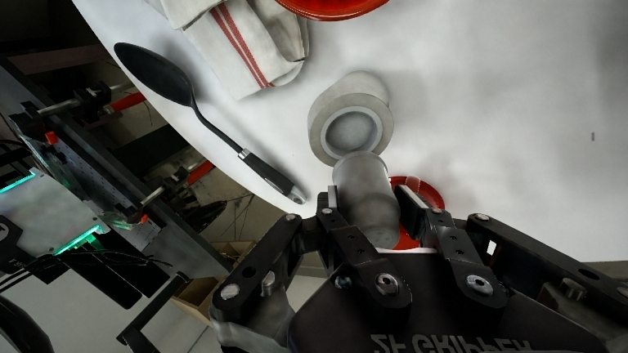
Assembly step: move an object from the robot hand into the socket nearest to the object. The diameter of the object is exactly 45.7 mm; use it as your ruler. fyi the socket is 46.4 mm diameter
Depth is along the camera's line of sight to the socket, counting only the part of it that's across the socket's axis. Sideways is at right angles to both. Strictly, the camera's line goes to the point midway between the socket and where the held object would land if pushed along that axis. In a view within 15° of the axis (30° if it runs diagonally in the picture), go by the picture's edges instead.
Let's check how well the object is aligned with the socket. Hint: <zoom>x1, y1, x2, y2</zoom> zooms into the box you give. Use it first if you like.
<zoom>240, 40, 460, 260</zoom>
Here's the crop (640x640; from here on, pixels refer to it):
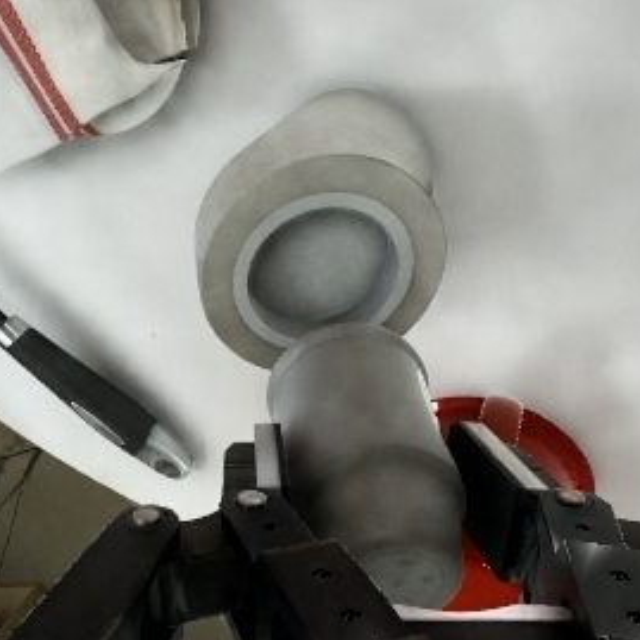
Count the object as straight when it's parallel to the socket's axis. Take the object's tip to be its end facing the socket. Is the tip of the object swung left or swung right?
It's swung right.
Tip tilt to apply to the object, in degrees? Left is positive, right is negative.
+3°
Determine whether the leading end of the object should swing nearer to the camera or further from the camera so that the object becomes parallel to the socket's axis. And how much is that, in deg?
10° nearer
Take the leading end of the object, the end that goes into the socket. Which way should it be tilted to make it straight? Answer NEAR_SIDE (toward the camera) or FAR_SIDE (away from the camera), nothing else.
NEAR_SIDE
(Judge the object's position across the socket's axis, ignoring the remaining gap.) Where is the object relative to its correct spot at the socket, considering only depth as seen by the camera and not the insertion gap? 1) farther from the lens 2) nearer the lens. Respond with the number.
1
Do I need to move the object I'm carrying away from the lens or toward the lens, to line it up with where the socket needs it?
I need to move it toward the lens.
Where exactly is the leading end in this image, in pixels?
x=345, y=390
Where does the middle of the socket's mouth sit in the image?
x=322, y=278
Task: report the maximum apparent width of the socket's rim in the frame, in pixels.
156
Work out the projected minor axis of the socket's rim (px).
127
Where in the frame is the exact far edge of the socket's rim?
x=343, y=335
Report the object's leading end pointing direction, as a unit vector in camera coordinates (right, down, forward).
[0.04, -0.55, 0.83]
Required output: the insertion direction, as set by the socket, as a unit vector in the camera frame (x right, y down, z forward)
[-0.08, -0.65, 0.76]
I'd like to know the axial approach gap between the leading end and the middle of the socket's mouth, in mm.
29.8
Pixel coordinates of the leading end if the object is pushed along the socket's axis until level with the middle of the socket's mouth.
x=323, y=331
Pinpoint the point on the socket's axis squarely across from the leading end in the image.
x=346, y=335
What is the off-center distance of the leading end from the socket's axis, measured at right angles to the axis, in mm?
19.7
